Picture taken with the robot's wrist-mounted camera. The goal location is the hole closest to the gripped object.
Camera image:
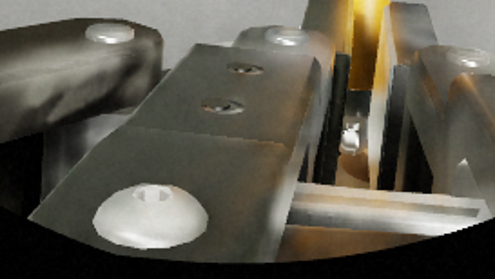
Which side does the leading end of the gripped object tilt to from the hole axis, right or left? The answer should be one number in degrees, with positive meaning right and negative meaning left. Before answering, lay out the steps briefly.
Leading end at (350, 150)
10 mm back along its center line: (356, 91)
If it were straight, that would be at (366, 98)
The difference has a component of 11.8 px left
At about 6.31 px/mm, that's 11.8 / 6.31 = 1.9 mm
Its back end leans asin(1.9 / 10) = 11° that way, so its leading end points right
Answer: 11
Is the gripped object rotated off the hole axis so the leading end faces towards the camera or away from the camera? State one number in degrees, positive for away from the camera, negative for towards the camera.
-11
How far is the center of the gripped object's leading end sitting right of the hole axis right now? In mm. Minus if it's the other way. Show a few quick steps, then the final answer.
Leading end at (350, 150), hole at (367, 164)
Gap along the axis ≈ 1.5 mm
Pushed straight in, it lands at (347, 158)
Its miss has a component of 20.8 px left
Scale that way ≈ 6.18 px/mm
Offset = 20.8 / 6.18 = 3.4 mm
Answer: -3.4
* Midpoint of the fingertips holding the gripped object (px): (359, 55)
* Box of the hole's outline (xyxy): [339, 147, 396, 183]
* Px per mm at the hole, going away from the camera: 3.4
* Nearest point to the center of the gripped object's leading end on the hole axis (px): (370, 157)
